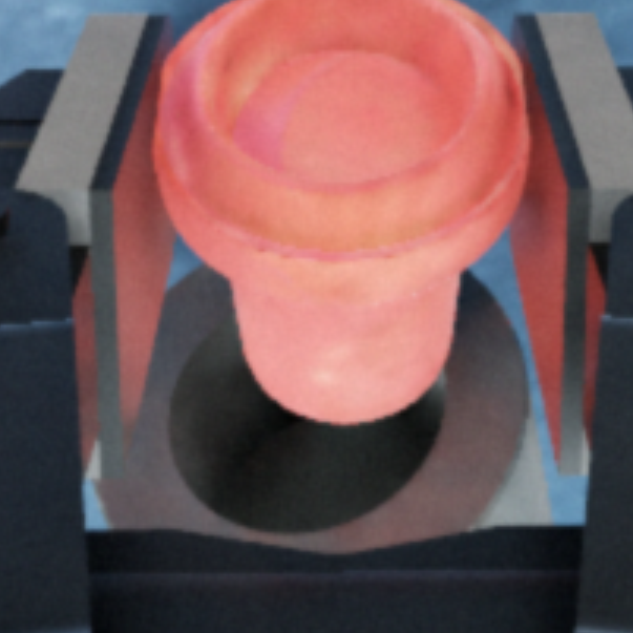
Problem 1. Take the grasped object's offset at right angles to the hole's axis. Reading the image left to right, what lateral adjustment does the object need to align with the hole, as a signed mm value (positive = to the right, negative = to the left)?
-5.1 mm
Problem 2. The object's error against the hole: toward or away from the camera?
Away
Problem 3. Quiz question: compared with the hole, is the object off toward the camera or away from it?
Away from it
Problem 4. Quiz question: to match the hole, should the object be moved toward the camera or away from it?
Toward it
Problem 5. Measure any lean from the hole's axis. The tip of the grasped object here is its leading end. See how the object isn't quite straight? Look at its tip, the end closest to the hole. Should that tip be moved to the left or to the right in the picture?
Right
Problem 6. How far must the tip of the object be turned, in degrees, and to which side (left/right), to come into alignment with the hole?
8.4 degrees, right
